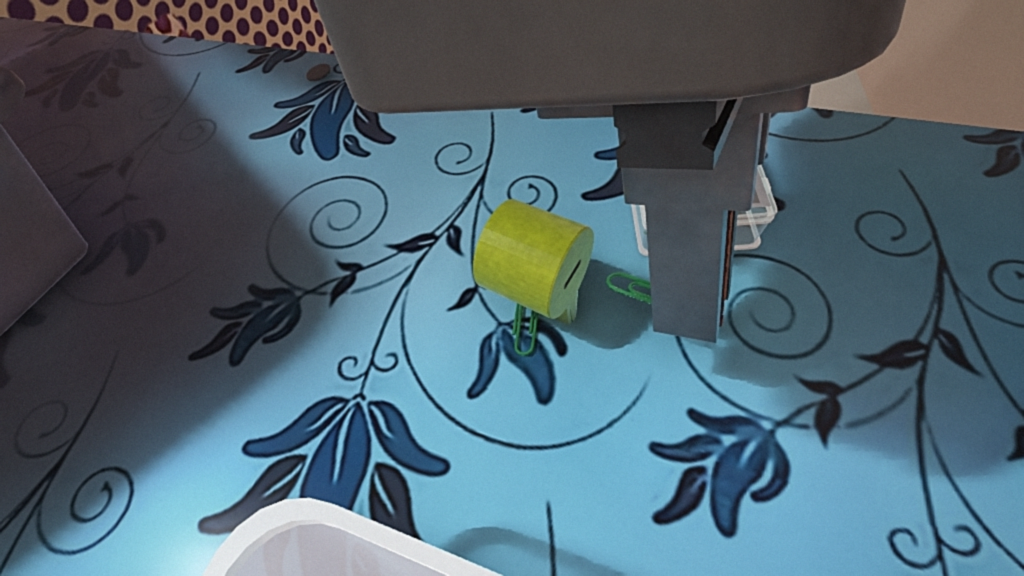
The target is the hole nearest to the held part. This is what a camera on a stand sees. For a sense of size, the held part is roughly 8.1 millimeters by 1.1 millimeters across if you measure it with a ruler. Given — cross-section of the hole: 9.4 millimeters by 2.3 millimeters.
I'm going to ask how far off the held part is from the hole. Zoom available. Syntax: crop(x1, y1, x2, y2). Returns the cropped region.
crop(540, 220, 670, 350)
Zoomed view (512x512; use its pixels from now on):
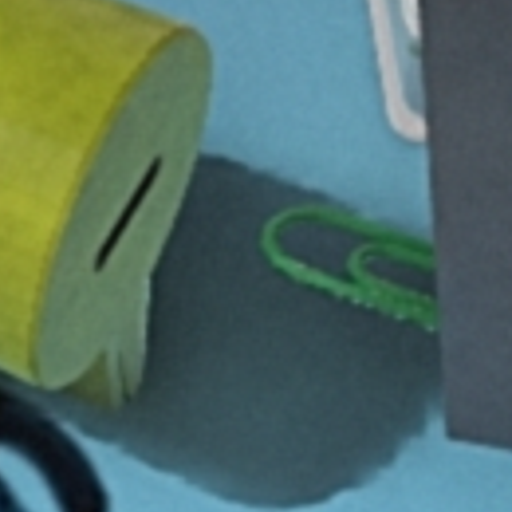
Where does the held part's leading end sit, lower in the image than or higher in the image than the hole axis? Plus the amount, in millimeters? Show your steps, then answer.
Leading end at (264, 225), hole at (128, 213)
Gap along the axis ≈ 10.1 mm
Pushed straight in, it lands at (139, 175)
Its miss has a component of 39.4 px toward the top of the picture
Scale that way ≈ 13.49 px/mm
Offset = 39.4 / 13.49 = 2.9 mm
So: Higher, 2.9 mm
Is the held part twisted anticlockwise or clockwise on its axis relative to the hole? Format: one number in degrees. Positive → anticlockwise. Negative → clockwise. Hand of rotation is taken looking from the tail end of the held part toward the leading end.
-18
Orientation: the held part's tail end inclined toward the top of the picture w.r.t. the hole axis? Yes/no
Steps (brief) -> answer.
Leading end at (264, 225)
10 mm back along its center line: (398, 273)
If it were straight, that would be at (396, 278)
The difference has a component of 5.6 px toward the top of the picture
At about 14.32 px/mm, that's 5.6 / 14.32 = 0.4 mm
Its tail end leans asin(0.4 / 10) = 2° that way, so its leading end points toward the bottom of the picture
So: Yes
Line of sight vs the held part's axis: 77°
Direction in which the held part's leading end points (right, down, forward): [-0.86, -0.34, 0.38]
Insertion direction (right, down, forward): [-0.85, -0.38, 0.36]
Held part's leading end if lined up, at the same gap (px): (252, 264)
